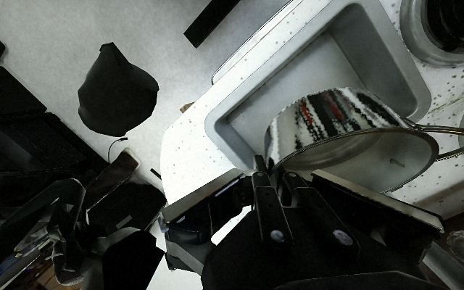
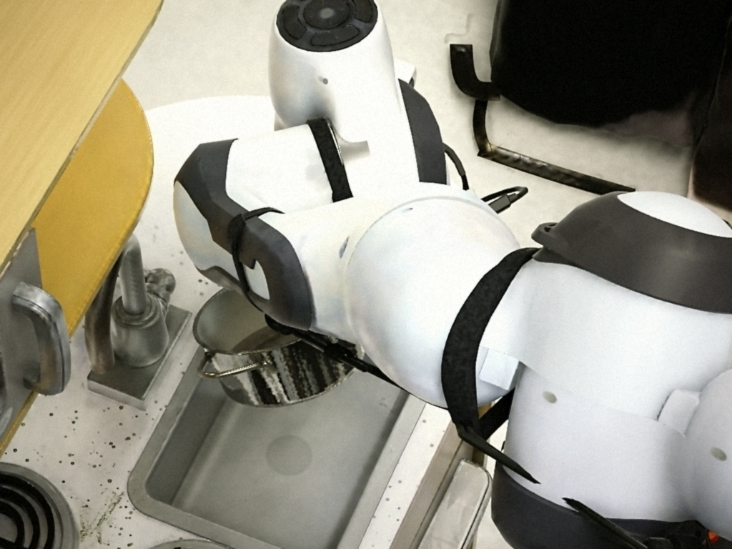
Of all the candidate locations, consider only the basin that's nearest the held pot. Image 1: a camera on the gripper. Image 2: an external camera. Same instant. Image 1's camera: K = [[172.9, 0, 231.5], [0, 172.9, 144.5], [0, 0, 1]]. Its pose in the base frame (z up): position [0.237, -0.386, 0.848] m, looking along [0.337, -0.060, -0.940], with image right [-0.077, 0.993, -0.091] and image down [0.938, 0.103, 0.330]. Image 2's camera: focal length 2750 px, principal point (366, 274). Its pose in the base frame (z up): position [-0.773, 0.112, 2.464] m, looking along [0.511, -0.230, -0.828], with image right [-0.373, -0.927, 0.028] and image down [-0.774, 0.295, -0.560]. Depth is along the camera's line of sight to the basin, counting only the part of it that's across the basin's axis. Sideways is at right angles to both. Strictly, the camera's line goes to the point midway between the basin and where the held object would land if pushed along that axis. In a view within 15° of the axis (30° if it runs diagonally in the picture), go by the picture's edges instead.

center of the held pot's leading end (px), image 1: (316, 130)
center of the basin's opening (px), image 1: (308, 117)
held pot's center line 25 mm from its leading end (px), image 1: (324, 148)
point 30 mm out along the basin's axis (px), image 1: (317, 122)
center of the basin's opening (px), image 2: (291, 413)
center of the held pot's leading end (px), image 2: (297, 371)
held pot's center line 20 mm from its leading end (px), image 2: (289, 349)
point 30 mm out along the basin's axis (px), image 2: (291, 393)
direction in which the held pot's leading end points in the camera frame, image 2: [0.29, 0.84, 0.46]
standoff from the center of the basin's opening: 50.4 mm
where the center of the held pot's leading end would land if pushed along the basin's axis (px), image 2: (296, 405)
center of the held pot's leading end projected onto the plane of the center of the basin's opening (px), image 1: (302, 121)
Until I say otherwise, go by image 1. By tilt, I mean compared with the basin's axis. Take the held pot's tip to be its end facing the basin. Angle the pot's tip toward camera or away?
away
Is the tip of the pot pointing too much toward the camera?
Yes
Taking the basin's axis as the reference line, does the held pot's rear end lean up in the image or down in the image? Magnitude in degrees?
down, 24 degrees
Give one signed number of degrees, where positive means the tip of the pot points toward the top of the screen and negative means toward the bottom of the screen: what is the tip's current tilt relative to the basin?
24
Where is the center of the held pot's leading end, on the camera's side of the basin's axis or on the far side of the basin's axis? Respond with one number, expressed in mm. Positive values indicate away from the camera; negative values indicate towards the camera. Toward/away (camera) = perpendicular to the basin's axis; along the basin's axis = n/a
-3.7
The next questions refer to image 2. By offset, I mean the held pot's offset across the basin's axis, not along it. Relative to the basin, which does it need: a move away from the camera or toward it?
toward
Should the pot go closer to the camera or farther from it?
Closer
